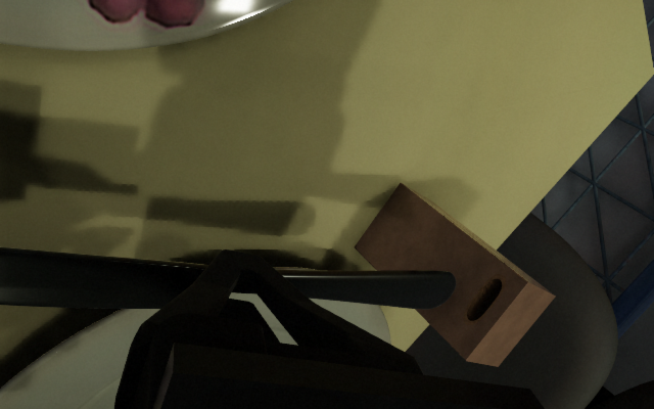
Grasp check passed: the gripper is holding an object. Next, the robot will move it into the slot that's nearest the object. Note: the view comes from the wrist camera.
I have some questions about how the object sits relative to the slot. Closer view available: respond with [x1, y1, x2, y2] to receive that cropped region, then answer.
[330, 190, 540, 400]
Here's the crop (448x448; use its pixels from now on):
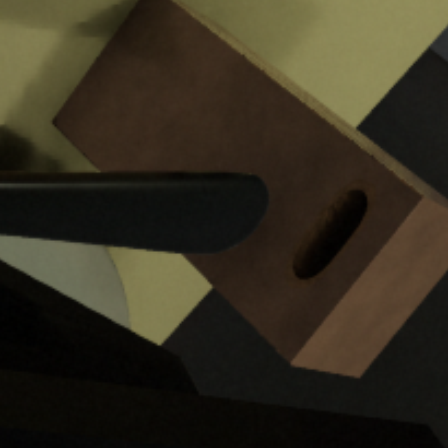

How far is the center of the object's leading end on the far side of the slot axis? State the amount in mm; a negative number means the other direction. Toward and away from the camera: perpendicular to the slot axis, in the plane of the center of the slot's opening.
3.5

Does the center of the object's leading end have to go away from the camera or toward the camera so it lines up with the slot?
Toward

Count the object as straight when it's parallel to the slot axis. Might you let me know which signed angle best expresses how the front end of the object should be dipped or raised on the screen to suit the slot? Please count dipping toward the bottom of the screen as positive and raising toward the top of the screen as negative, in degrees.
+12.7°

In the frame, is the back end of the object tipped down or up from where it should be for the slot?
down

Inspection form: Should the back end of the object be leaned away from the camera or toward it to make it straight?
The back end should be leaned 12.0° toward the camera.

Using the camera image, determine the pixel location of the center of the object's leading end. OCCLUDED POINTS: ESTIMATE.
(262,215)

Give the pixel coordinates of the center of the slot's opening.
(329,234)

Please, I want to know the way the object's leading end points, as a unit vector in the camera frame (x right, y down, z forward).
[0.83, 0.12, 0.55]

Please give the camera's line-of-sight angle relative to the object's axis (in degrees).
42.6°

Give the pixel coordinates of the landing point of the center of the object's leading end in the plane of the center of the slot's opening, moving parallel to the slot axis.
(314,234)

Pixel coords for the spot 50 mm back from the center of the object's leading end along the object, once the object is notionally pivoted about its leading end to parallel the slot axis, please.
(132,166)

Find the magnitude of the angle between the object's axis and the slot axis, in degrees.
17.4°
